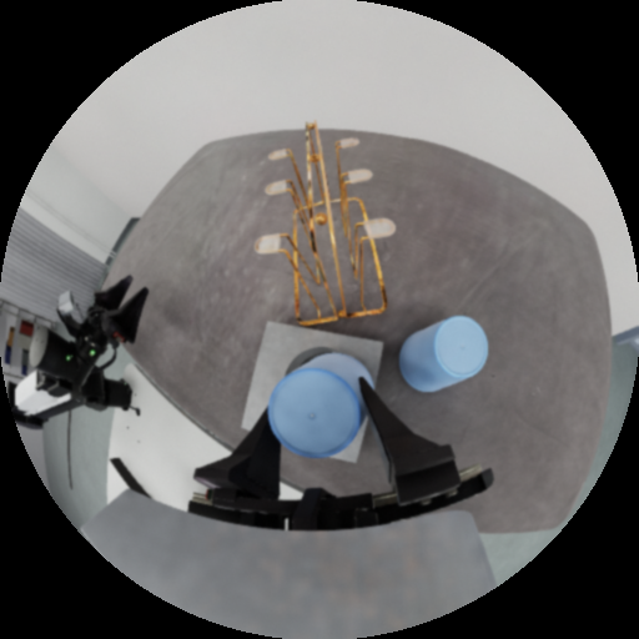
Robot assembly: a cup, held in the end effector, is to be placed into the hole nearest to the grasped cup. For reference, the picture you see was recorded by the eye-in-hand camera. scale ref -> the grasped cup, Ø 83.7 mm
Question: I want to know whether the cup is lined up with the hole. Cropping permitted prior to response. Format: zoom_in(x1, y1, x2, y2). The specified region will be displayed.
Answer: zoom_in(250, 300, 460, 510)
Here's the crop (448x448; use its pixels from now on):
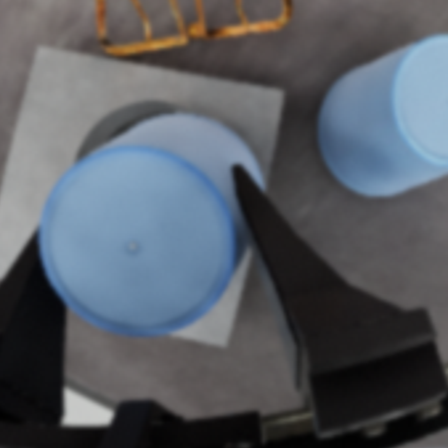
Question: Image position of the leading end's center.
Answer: [178, 197]
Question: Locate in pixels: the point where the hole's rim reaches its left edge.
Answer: [71, 180]
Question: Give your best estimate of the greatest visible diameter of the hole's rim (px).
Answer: 162 px
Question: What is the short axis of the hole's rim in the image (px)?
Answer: 161 px
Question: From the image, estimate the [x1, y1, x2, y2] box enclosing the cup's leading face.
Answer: [97, 113, 264, 277]
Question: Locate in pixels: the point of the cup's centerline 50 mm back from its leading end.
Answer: [163, 213]
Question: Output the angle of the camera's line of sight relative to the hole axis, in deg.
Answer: 10.5°
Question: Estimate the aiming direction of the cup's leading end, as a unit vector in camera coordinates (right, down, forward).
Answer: [0.18, 0.20, 0.96]
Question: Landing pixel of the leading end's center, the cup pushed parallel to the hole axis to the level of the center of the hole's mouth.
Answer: [180, 196]
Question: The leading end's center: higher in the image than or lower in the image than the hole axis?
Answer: lower
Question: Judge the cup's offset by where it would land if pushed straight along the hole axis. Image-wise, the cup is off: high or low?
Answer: Low
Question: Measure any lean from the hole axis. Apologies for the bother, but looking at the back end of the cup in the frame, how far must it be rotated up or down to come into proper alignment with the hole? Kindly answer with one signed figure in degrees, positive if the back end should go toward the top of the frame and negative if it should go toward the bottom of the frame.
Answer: +5.5°
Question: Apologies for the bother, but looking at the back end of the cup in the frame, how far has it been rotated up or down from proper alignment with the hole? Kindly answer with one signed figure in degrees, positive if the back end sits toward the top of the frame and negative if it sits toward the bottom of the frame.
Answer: -5.5°
